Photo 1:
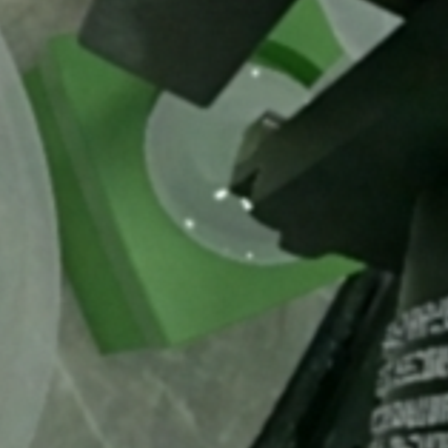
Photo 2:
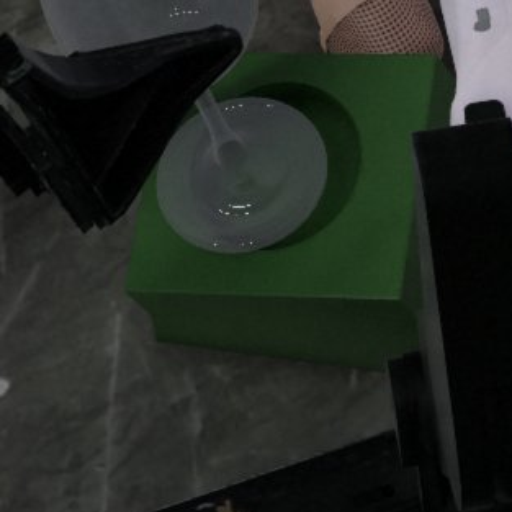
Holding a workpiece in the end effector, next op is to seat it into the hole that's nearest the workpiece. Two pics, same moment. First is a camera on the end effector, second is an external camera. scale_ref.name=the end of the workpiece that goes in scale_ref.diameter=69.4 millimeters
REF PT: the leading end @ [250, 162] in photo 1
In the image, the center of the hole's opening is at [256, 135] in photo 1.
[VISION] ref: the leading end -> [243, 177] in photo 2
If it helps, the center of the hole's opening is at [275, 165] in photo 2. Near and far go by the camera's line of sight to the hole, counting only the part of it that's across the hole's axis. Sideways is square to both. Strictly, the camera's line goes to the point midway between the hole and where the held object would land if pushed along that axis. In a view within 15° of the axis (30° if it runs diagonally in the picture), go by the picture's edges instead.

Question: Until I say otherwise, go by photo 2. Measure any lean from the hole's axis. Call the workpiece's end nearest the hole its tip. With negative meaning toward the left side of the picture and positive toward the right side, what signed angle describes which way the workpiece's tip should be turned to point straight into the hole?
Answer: +9°
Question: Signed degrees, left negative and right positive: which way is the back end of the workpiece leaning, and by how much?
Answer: +9°
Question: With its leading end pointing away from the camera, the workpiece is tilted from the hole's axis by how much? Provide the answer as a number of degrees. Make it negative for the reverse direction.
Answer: -1
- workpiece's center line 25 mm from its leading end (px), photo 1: [280, 134]
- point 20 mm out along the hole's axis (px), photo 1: [277, 121]
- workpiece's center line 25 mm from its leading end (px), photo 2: [227, 147]
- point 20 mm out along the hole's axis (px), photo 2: [257, 146]
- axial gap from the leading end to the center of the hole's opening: 8.2 mm
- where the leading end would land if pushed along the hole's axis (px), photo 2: [250, 185]
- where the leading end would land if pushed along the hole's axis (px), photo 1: [242, 167]
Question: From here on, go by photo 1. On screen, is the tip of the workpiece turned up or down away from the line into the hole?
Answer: down
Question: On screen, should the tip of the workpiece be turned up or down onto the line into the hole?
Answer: up
